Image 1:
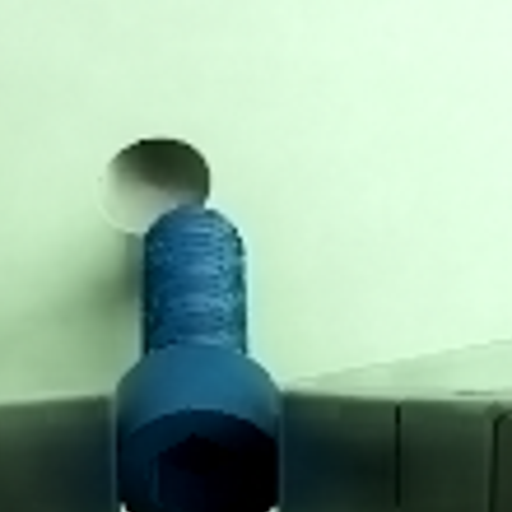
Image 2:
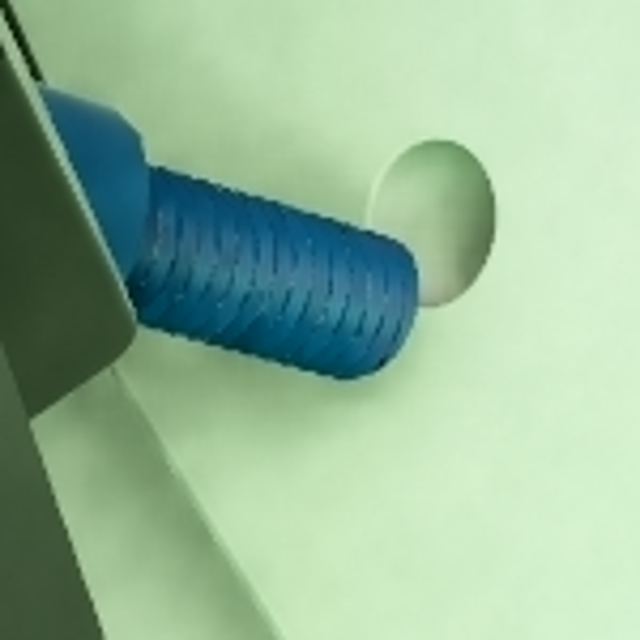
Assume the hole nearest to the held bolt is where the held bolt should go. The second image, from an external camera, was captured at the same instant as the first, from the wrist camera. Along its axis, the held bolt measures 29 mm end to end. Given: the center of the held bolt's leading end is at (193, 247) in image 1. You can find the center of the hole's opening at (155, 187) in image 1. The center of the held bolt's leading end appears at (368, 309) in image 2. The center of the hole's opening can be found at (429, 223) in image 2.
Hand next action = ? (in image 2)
Tilt the held bolt's tail end 6 deg down in the image and 8 deg towards the camera, pivoting on its leading end. Move the held bolt 5 mm up in the image and 1 mm towards the camera. Then guide it straight in.
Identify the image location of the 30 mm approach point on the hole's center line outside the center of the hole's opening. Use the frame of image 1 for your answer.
(228, 414)
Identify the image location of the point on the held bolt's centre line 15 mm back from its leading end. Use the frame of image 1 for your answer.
(196, 361)
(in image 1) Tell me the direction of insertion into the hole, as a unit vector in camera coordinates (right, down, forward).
[-0.23, -0.49, 0.84]
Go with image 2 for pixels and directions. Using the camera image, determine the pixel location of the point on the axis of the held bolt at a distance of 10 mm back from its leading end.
(228, 269)
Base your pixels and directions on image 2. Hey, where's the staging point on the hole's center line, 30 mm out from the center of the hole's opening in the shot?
(32, 159)
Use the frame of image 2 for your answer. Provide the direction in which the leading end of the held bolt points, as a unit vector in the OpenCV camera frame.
[0.70, 0.23, 0.67]
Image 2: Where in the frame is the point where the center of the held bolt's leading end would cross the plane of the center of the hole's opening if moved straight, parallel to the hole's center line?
(399, 313)
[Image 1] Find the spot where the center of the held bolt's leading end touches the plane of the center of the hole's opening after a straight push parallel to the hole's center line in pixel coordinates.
(188, 230)
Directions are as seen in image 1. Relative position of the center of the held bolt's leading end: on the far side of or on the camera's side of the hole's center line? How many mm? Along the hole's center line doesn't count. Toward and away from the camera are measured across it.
far side, 5 mm
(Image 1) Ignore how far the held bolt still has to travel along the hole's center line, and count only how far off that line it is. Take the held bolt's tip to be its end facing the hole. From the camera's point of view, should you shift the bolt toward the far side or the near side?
The near side
